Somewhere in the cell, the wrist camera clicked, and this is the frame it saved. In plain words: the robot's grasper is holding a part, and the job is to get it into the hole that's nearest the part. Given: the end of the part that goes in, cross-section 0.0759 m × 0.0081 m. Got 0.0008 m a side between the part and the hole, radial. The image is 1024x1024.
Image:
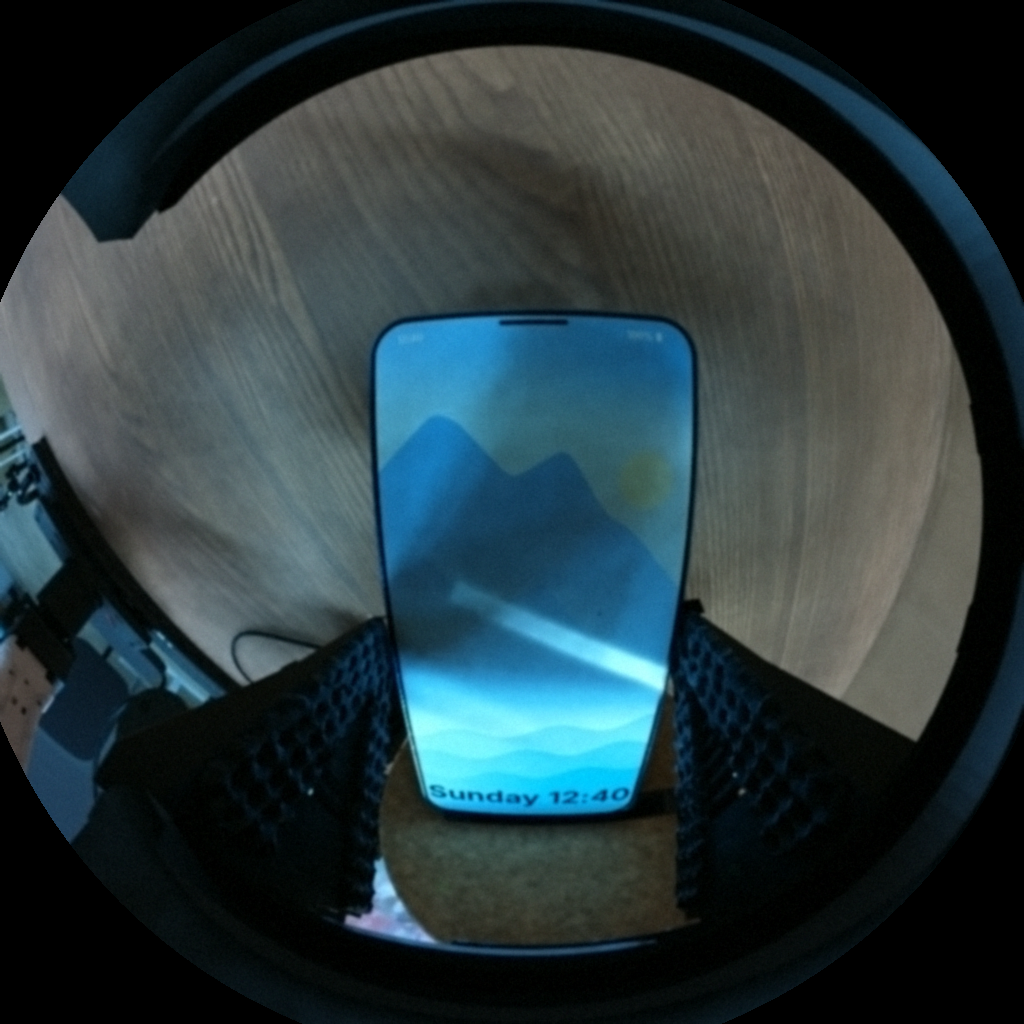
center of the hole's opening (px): x=566, y=811
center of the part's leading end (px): x=528, y=808
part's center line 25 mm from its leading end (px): x=530, y=769
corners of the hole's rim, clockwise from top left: x=465, y=797, x=662, y=791, x=665, y=813, x=463, y=820
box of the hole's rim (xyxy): [463, 791, 665, 820]
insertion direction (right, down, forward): [0.02, 0.83, 0.56]
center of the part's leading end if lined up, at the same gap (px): x=567, y=809
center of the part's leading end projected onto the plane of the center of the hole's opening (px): x=528, y=810
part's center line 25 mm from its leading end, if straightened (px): x=529, y=794
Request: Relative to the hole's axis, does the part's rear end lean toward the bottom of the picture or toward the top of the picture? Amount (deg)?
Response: 22.0° up
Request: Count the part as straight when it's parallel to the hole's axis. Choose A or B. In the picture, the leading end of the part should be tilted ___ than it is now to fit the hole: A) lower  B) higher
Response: B
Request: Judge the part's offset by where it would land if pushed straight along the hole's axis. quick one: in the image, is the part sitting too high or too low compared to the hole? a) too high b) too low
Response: a
